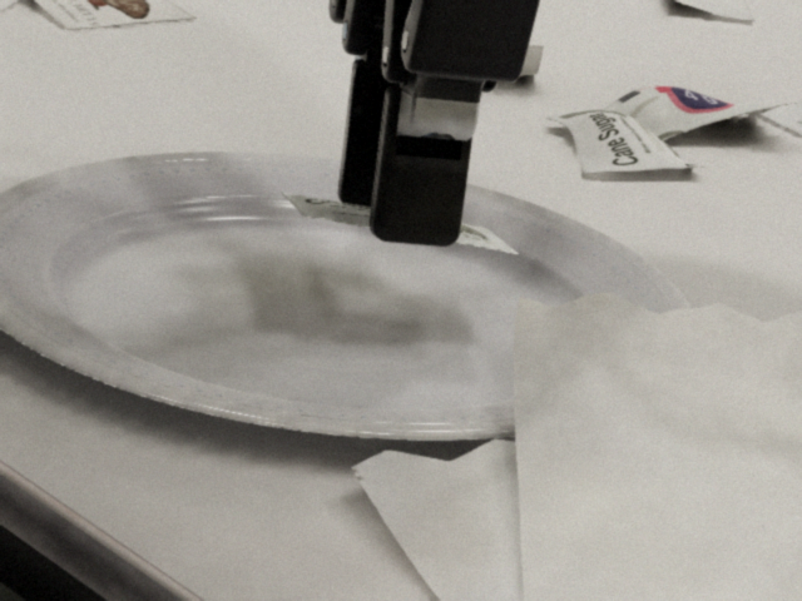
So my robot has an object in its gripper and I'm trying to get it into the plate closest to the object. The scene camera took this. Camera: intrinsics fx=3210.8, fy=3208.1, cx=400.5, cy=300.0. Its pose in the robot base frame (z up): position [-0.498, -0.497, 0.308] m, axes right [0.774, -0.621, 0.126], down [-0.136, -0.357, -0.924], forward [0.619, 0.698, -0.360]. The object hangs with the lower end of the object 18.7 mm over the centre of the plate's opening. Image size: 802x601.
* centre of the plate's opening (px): [329, 276]
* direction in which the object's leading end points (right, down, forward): [-0.21, 0.97, 0.15]
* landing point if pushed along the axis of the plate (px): [388, 293]
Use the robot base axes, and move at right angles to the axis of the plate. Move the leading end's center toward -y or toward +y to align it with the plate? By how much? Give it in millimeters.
14.6 mm +y
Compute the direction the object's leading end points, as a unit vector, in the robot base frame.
[-0.20, -0.11, -0.97]
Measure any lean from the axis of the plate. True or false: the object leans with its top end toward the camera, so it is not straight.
False
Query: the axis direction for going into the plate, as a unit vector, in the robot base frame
[0.00, 0.00, -1.00]
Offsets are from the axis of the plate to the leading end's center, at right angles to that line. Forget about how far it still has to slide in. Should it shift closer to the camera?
No
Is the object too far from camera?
No
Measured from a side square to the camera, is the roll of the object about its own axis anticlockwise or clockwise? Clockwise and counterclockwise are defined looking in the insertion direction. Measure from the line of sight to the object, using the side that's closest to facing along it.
anticlockwise
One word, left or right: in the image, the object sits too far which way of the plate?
right
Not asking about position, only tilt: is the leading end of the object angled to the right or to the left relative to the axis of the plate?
left
